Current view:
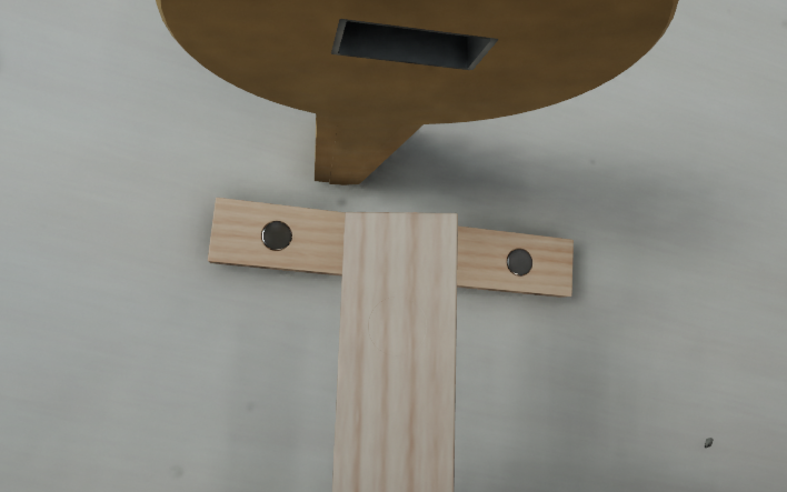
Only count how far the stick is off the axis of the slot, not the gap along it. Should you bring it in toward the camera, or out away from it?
In toward the camera
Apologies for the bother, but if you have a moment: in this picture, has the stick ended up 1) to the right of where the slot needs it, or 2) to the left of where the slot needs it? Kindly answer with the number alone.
2
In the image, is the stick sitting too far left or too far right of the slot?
Left
